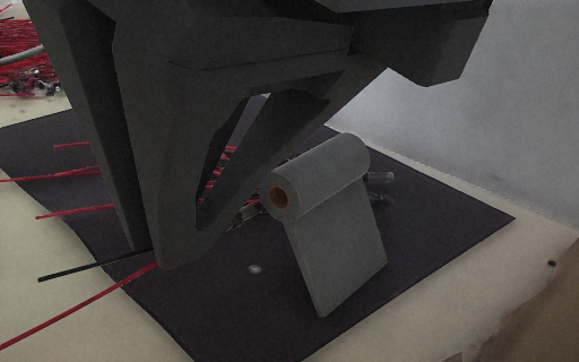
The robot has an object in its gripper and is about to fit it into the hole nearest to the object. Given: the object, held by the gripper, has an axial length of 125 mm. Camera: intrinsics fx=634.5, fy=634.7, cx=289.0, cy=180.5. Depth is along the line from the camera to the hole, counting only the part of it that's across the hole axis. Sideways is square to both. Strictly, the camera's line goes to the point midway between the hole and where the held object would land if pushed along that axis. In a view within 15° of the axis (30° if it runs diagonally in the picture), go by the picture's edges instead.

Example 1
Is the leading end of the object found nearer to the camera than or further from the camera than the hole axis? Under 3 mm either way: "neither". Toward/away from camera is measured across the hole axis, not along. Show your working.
Leading end at [259, 205], hole at [278, 197]
Gap along the axis ≈ 0.4 mm
Pushed straight in, it lands at [260, 205]
Its miss has a component of 19.4 px further from the camera
Scale that way ≈ 2.08 px/mm
Offset = 19.4 / 2.08 = 9.3 mm
Answer: Further
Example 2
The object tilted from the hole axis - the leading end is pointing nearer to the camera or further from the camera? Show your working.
If it were straight, the object would be seen about 50° from end-on
It's seen about 45° from end-on
Its rear end leans 50 - 45 = 5° nearer to the camera, so its leading end points further from the camera
Answer: Further
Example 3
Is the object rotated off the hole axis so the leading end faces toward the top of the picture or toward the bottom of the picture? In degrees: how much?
Down, 3°
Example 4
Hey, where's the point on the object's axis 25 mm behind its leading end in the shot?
[205, 232]
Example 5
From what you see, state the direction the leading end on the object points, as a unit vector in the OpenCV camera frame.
[0.61, -0.29, 0.74]
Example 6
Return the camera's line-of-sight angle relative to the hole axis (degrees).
48°
